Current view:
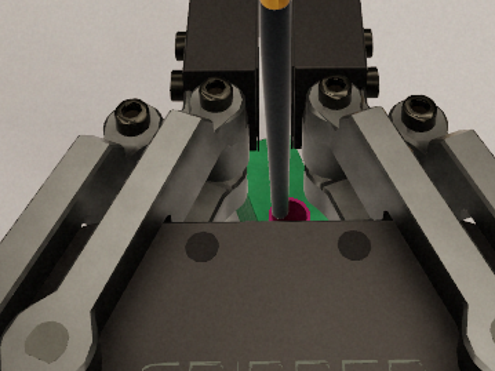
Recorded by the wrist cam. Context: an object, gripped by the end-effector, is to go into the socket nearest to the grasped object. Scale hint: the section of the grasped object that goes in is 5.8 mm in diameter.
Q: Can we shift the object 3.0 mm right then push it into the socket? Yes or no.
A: No. Swing the object's rear end 5° to the far side, pivoting on its lower end. Then make that move, and slide it straight in.
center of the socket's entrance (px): [289, 216]
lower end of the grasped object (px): [280, 212]
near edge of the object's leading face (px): [280, 220]
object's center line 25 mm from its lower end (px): [279, 173]
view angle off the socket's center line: 31°
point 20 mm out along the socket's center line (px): [289, 181]
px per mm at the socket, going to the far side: 2.9
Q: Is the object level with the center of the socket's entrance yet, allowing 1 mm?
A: no
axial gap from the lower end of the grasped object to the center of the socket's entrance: 5.9 mm
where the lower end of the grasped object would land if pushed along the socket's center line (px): [280, 222]
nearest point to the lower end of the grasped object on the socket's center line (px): [289, 206]
